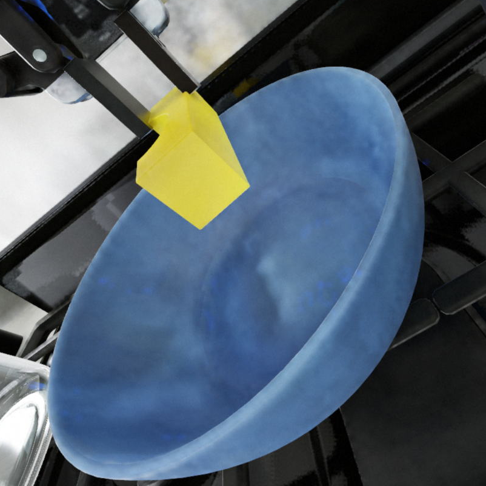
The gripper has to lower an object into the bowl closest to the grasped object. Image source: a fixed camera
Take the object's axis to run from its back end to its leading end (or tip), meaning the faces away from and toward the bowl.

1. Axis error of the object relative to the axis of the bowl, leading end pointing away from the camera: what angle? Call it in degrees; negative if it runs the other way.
0
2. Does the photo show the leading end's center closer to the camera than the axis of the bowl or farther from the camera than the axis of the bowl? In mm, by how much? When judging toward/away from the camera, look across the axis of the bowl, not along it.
Farther, 7.2 mm
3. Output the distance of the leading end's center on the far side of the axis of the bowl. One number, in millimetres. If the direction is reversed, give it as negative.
+7.2
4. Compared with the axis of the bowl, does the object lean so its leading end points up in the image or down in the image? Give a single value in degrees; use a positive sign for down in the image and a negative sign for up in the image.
0
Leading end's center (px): (209, 157)
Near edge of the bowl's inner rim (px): (319, 325)
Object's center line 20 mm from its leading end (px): (174, 125)
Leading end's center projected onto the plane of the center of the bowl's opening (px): (223, 170)
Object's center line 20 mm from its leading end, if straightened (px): (174, 124)
